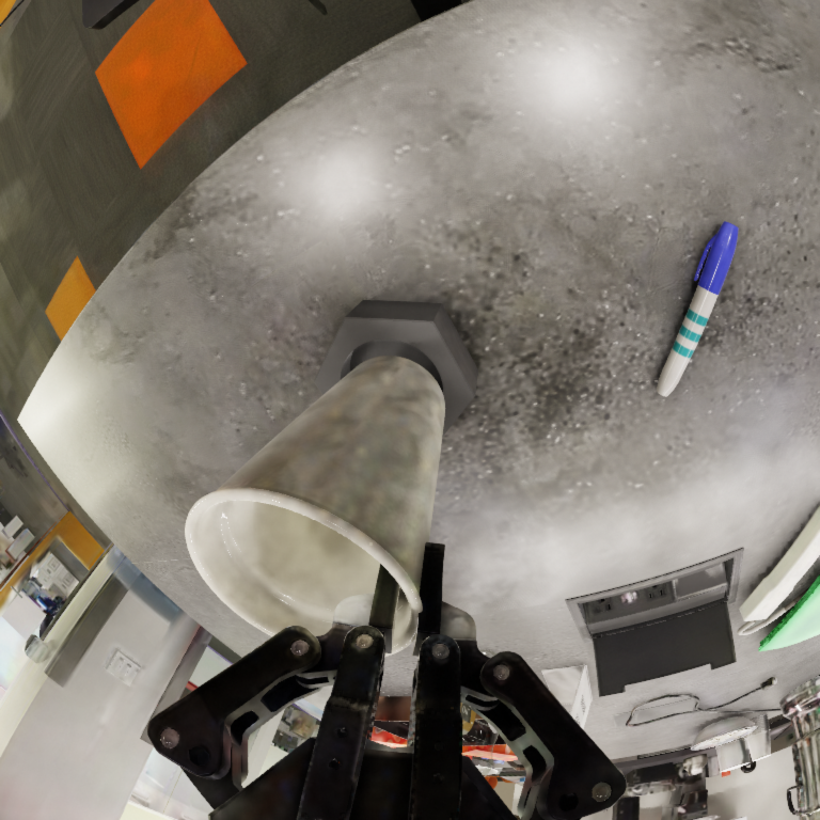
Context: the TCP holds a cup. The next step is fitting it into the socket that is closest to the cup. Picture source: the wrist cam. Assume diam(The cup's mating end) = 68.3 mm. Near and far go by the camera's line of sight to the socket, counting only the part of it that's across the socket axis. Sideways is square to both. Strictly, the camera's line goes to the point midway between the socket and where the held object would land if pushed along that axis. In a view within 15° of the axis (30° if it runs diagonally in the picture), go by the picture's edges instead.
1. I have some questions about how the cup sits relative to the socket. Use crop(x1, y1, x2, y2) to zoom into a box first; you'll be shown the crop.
crop(210, 280, 640, 710)
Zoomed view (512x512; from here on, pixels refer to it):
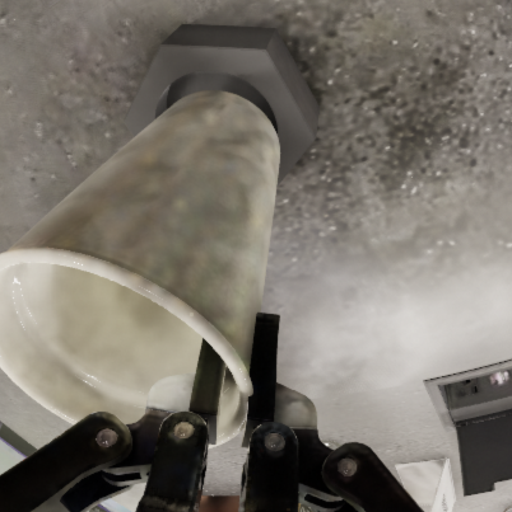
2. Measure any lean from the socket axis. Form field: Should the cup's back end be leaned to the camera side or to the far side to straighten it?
The back end should be leaned 4° to the far side.
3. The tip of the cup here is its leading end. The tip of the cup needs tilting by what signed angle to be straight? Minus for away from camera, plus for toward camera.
+4°
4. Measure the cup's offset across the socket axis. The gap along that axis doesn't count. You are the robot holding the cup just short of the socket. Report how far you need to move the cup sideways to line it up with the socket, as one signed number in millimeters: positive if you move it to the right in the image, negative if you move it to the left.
-6.2 mm
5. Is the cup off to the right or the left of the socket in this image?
The right
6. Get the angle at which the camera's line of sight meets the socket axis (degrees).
32
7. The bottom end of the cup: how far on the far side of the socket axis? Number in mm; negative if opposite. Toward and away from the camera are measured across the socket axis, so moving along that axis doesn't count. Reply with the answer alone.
-8.1
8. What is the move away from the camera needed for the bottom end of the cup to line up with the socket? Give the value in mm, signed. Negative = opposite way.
8.1
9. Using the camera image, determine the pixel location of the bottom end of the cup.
(218, 147)
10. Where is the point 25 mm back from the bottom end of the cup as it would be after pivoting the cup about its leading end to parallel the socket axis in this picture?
(206, 173)
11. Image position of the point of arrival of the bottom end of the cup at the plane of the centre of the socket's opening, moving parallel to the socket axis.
(229, 123)
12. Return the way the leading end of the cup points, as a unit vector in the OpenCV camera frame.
[0.21, -0.46, 0.86]
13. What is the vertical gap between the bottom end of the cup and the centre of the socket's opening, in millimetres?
26.8
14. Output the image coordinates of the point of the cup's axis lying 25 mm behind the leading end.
(206, 170)
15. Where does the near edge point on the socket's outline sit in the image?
(239, 77)
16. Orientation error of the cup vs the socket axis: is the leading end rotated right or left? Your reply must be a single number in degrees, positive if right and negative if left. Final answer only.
2
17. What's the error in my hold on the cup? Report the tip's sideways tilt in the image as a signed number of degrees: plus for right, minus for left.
2°
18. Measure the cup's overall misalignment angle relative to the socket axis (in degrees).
4
